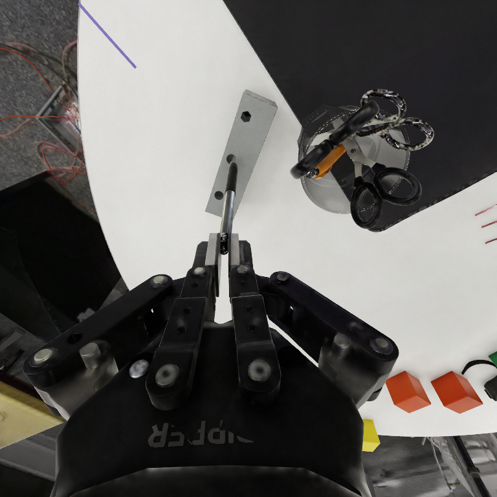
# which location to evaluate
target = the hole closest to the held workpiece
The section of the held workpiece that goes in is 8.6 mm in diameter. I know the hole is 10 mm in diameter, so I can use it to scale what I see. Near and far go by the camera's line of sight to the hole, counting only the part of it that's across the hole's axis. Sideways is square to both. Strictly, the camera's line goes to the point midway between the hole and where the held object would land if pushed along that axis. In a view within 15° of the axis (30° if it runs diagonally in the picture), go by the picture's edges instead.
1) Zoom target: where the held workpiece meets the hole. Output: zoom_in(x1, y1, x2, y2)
zoom_in(200, 110, 300, 210)
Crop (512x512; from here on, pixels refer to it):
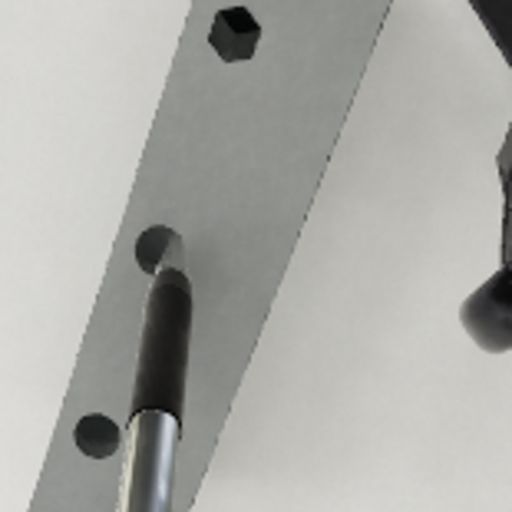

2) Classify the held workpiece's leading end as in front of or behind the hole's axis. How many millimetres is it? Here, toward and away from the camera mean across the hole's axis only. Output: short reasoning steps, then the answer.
Leading end at (176, 238), hole at (160, 252)
Gap along the axis ≈ 3.9 mm
Pushed straight in, it lands at (178, 233)
Its miss has a component of 24.2 px toward the viewer
Scale that way ≈ 5.22 px/mm
Offset = 24.2 / 5.22 = 4.6 mm
Final answer: In front, 4.6 mm

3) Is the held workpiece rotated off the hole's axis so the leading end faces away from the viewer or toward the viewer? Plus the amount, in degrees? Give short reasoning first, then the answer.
If it were straight, the held workpiece would be seen about 15° from end-on
It's seen about 24° from end-on
Its rear end leans 24 - 15 = 9° away from the viewer, so its leading end points toward the viewer
Final answer: Toward, 9 degrees

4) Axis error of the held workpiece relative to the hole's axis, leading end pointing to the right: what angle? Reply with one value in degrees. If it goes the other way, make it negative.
-5
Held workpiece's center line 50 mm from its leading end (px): (161, 371)
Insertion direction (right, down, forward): [0.04, -0.55, 0.83]
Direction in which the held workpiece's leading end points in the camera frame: [0.01, -0.69, 0.73]
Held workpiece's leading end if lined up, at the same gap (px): (158, 257)
